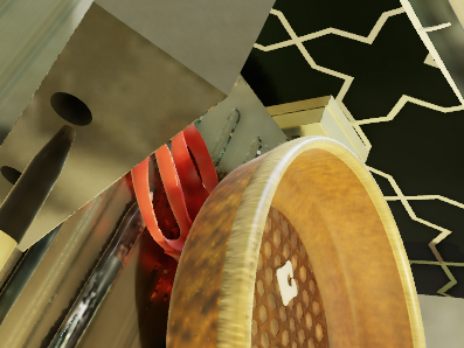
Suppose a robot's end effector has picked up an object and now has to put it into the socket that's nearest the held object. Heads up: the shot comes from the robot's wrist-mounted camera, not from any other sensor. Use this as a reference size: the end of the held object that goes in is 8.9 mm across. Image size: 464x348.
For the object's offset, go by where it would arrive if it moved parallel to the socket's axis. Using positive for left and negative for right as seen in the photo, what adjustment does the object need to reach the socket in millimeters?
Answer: +2.7 mm
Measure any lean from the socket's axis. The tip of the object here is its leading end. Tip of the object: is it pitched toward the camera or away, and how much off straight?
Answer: Toward, 8°
